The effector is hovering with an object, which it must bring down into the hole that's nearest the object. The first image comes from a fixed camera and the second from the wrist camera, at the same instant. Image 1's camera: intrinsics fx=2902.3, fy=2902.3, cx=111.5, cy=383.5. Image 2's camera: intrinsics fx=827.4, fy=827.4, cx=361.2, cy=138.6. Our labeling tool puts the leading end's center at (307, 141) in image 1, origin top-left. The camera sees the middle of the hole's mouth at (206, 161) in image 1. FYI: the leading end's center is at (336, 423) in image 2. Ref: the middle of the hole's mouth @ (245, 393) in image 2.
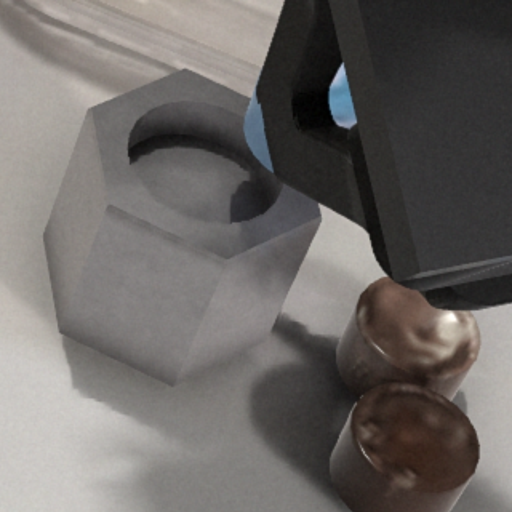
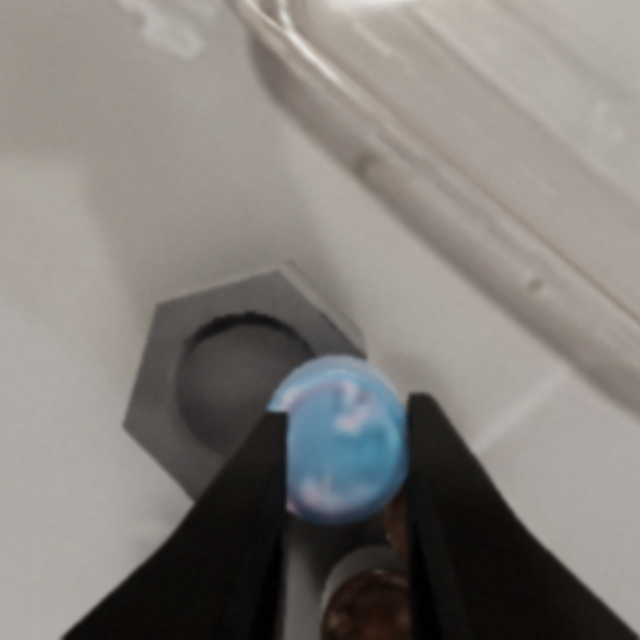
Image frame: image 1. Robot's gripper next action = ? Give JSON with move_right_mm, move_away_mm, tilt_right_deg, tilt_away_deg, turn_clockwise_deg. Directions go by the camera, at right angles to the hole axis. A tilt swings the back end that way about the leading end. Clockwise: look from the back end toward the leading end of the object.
{"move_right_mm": -12.2, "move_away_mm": -6.6, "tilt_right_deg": 1, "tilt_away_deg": 0, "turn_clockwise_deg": 0}
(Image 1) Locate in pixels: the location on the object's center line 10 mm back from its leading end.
(327, 94)
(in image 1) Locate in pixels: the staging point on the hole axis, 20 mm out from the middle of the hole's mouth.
(245, 65)
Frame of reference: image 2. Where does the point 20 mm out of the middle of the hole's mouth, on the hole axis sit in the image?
(225, 428)
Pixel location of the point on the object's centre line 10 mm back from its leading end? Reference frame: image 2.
(335, 442)
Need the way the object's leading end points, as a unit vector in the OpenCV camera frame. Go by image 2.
[-0.01, 0.10, 1.00]
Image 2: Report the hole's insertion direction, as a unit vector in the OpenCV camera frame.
[-0.02, 0.09, 1.00]
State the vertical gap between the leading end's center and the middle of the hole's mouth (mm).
5.0 mm
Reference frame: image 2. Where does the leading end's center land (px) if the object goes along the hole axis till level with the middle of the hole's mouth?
(336, 415)
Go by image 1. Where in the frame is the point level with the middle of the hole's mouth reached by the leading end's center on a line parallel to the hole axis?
(296, 165)
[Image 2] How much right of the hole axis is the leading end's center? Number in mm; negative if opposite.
13.4
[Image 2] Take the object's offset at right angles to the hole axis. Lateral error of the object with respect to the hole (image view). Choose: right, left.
Right
